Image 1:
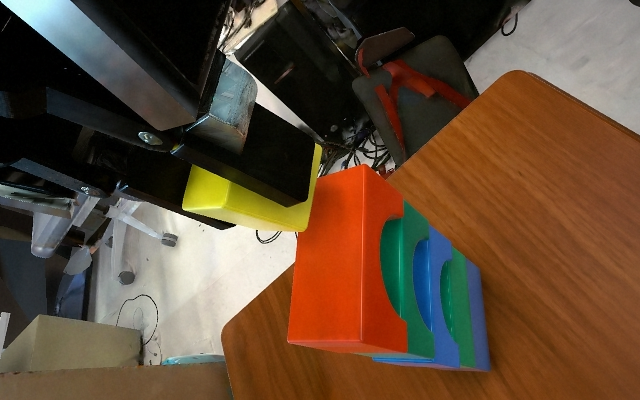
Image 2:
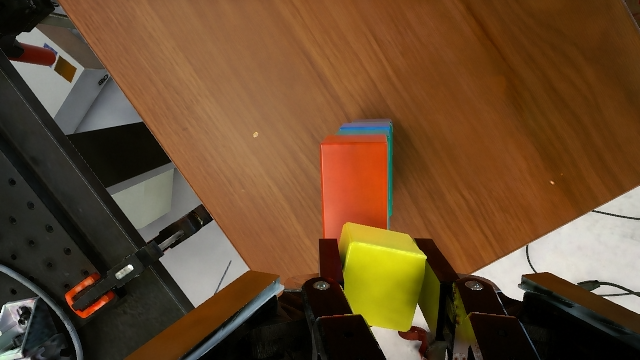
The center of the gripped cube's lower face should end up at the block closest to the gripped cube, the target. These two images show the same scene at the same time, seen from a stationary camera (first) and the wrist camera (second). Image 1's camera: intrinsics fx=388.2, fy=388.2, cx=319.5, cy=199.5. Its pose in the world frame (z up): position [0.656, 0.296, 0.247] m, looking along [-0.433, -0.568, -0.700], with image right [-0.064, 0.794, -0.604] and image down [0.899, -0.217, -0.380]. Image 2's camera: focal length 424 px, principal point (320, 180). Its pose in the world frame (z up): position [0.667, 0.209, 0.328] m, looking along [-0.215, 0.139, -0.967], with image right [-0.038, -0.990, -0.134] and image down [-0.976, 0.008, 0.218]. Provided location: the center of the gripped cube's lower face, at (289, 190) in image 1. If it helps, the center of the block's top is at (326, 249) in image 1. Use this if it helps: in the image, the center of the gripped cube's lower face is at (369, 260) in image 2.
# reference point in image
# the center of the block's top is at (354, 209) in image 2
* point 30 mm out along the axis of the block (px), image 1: (264, 218)
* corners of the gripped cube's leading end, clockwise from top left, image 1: (274, 155), (324, 145), (307, 233), (257, 230)
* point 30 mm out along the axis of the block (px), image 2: (349, 232)
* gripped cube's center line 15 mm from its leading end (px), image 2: (375, 273)
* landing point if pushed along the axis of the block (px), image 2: (370, 247)
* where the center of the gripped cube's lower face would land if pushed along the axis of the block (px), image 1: (314, 206)

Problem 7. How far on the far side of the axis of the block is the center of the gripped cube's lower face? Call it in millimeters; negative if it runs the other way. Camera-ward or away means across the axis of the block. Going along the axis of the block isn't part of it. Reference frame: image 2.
+17

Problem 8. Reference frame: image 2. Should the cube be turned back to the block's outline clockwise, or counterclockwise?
counterclockwise

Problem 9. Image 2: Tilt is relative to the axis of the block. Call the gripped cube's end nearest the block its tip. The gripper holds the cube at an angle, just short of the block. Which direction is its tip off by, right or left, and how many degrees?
Left, 8.6 degrees

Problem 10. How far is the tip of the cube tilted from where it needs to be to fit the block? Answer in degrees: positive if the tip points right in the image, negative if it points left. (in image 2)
-8.6°

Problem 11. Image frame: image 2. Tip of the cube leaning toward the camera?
No
